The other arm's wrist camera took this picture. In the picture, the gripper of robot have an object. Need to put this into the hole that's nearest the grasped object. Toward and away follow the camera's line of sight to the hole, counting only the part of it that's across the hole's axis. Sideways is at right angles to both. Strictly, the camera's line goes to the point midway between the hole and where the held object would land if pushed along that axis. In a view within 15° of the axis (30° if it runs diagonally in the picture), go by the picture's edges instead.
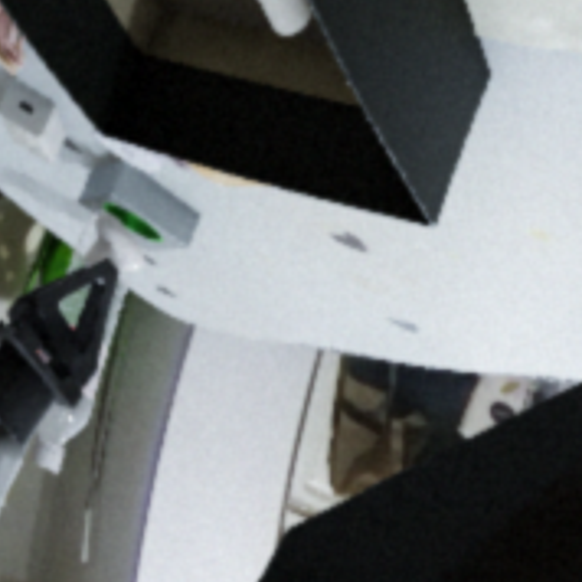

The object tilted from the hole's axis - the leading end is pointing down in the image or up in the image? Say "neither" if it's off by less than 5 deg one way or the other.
Down
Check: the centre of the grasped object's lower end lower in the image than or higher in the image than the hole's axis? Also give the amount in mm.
Hard to tell from this view: somewhere between 8.0 mm higher and 4.0 mm lower. A closer look or another angle would help.
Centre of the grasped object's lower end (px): (123, 237)
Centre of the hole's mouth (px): (132, 222)
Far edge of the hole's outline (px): (130, 229)
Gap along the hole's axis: 13.6 mm
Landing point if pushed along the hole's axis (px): (129, 220)
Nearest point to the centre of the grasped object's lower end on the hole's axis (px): (126, 239)
